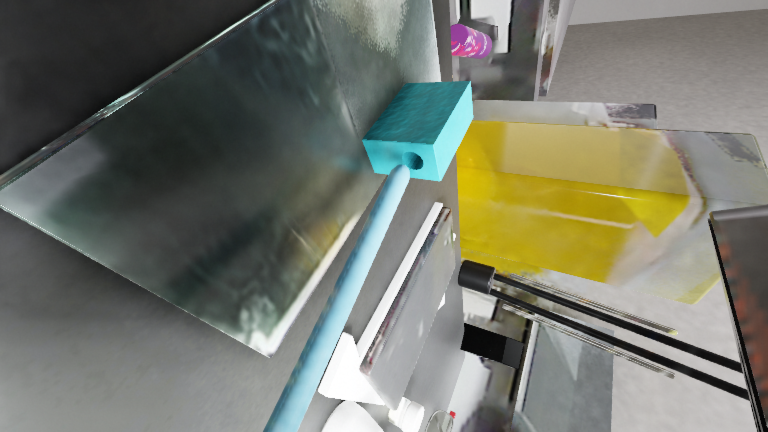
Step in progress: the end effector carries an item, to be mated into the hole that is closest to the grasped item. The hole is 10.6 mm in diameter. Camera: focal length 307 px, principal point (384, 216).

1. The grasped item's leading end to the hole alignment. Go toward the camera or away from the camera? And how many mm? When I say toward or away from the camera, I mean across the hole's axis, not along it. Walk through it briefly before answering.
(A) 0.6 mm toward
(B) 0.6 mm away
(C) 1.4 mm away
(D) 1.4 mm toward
Leading end at (402, 170), hole at (412, 161)
Gap along the axis ≈ 6.6 mm
Pushed straight in, it lands at (408, 160)
Its miss has a component of 2.1 px away from the camera
Scale that way ≈ 1.48 px/mm
Offset = 2.1 / 1.48 = 1.4 mm
Answer: D
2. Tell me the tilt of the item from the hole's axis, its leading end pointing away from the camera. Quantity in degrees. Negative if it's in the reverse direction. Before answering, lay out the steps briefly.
If it were straight, the item would be seen about 51° from end-on
It's seen about 45° from end-on
Its back end leans 51 - 45 = 6° toward the camera, so its leading end points away from the camera
Answer: 6
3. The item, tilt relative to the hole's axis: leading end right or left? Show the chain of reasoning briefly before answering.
Leading end at (402, 170)
50 mm back along its center line: (359, 262)
If it were straight, that would be at (345, 261)
The difference has a component of 11.9 px right
At about 2.78 px/mm, that's 11.9 / 2.78 = 4.3 mm
Its back end leans asin(4.3 / 50) = 5° that way, so its leading end points left
Answer: Left
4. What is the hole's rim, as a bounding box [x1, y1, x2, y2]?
[402, 151, 423, 169]
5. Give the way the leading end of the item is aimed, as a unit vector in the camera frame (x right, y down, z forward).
[0.34, -0.74, 0.58]
